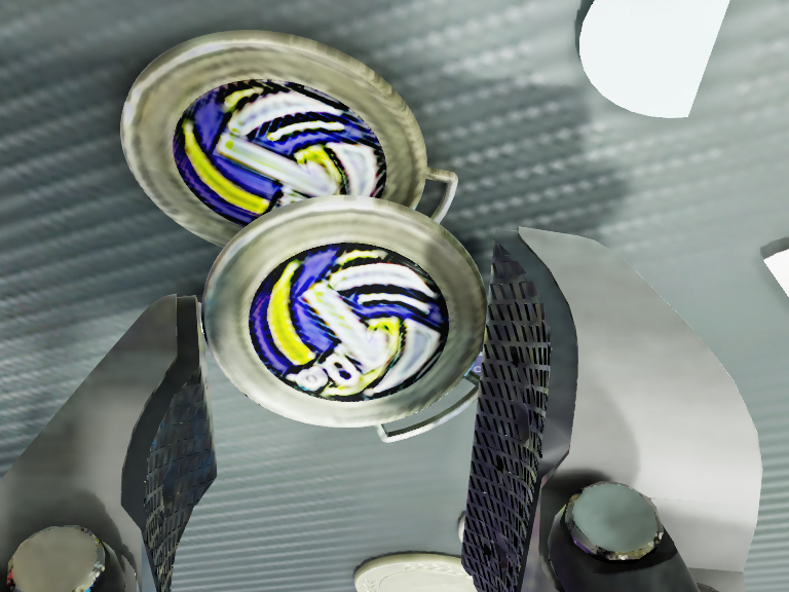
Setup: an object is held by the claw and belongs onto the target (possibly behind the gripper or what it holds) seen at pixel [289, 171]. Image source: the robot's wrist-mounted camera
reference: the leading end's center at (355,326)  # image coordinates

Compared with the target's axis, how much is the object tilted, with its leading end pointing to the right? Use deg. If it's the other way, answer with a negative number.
-3

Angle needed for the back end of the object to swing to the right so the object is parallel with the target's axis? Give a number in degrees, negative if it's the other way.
-3

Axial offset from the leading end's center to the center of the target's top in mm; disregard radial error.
10 mm

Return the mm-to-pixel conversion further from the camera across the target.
5.4

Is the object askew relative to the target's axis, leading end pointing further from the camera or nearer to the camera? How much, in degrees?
Further, 17 degrees

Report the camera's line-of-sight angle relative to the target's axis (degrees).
46 degrees

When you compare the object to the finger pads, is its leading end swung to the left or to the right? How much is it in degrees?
0 degrees

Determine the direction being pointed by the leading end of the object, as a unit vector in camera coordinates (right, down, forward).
[-0.03, -0.59, 0.81]

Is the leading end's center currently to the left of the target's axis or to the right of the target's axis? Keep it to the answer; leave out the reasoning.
Right

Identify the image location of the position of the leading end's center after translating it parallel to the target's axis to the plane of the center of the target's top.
(362,273)

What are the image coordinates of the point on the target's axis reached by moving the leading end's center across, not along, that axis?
(278,226)

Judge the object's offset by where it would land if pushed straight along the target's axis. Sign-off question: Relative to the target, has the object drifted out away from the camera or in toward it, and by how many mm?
Out away from the camera, 18 mm

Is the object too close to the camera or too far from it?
Too far
